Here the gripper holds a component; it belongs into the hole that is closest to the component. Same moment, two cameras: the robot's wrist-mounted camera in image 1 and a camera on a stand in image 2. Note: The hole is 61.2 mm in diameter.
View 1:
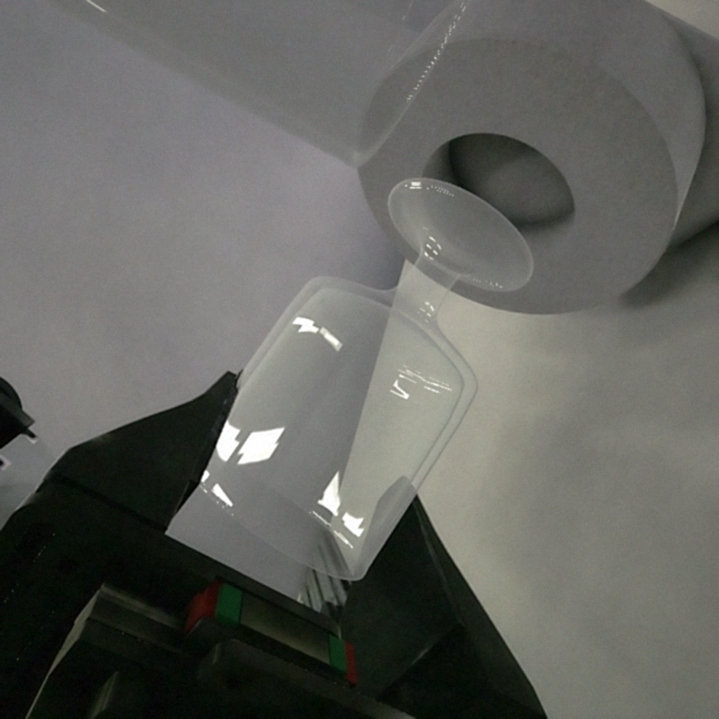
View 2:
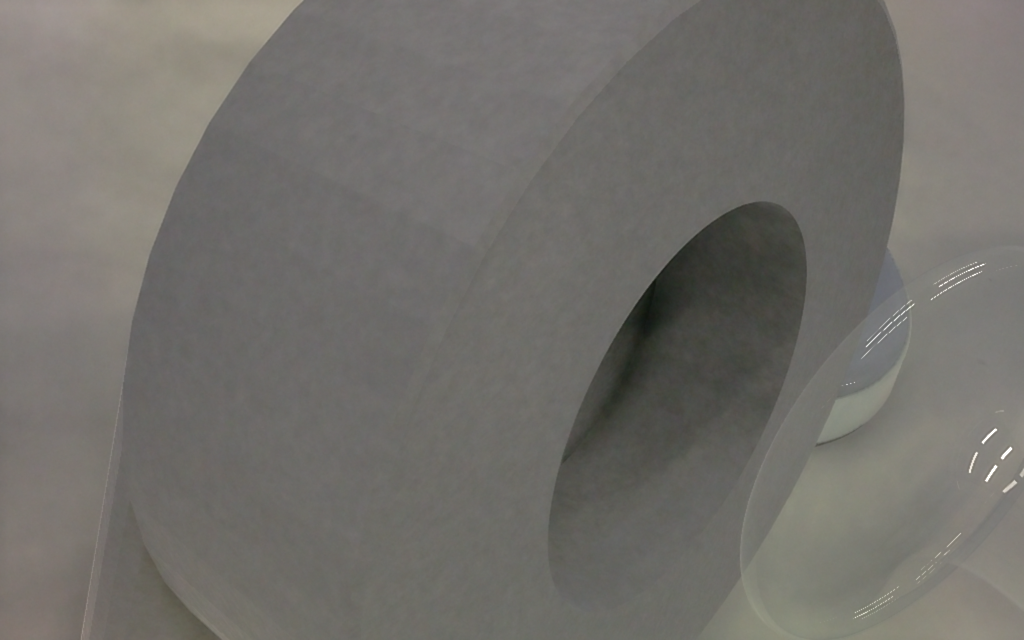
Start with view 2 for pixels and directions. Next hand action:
Tilt the component's rear end 9° toward the top of the picture and 14° away from the viewer, pivoting on its leading end. Move the component 9 mm toward the bottom of the picture and 3 mm toward the viewer. Then guide it straight in.
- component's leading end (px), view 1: (461, 233)
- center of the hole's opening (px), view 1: (492, 206)
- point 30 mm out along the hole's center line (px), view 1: (460, 260)
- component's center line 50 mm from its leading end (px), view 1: (382, 350)
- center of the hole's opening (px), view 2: (691, 413)
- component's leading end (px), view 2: (904, 445)
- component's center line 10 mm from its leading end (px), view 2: (970, 490)
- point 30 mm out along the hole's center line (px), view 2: (897, 519)
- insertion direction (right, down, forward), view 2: [-0.75, -0.38, 0.54]
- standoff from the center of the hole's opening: 26 mm
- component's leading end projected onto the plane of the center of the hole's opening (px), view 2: (725, 361)
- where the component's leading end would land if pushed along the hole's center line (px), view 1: (490, 186)
